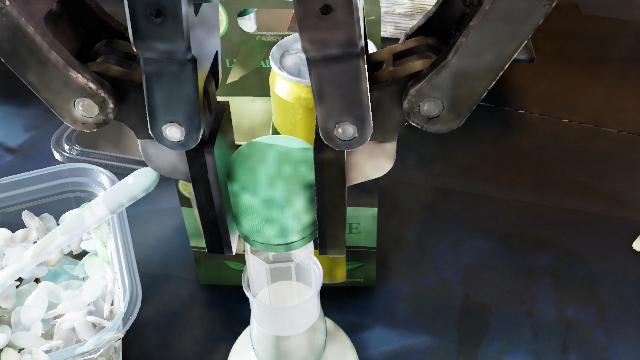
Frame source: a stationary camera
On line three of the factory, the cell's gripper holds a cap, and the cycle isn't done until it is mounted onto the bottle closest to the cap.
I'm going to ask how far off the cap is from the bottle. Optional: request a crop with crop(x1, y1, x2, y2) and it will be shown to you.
crop(220, 100, 410, 290)
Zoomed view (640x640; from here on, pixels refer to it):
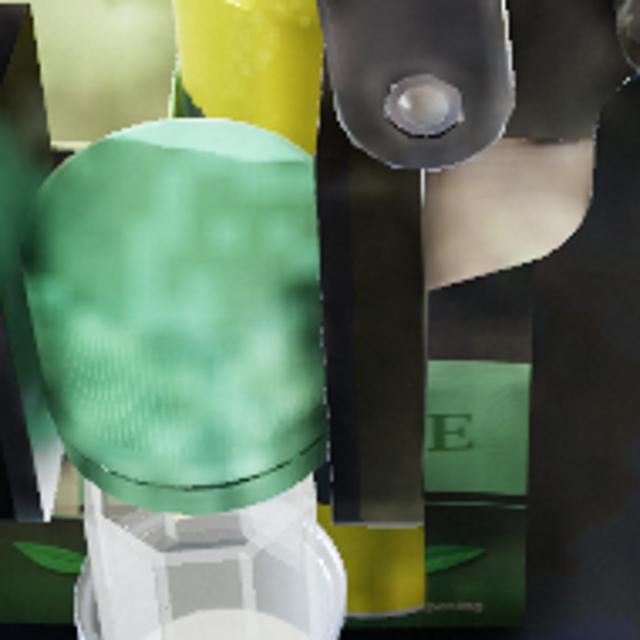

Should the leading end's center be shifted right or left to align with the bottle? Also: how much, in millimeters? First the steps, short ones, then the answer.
Leading end at [204, 400], bottle at [198, 476]
Gap along the axis ≈ 6.1 mm
Pushed straight on, it lands at [209, 451]
Its miss has a component of 13.6 px right
Scale that way ≈ 11.78 px/mm
Offset = 13.6 / 11.78 = 1.2 mm
So: left, 1.2 mm

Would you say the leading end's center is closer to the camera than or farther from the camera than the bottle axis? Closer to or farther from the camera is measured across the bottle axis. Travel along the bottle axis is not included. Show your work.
Leading end at [204, 400], bottle at [198, 476]
Gap along the axis ≈ 6.1 mm
Pushed straight on, it lands at [209, 451]
Its miss has a component of 23.7 px farther from the camera
Scale that way ≈ 8.42 px/mm
Offset = 23.7 / 8.42 = 2.8 mm
So: farther

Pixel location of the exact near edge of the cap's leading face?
[217, 515]

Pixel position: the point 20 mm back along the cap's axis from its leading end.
[182, 224]

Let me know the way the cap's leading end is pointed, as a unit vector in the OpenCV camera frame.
[0.04, 0.72, 0.69]

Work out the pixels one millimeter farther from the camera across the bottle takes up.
8.5

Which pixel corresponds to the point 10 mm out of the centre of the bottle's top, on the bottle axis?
[189, 391]
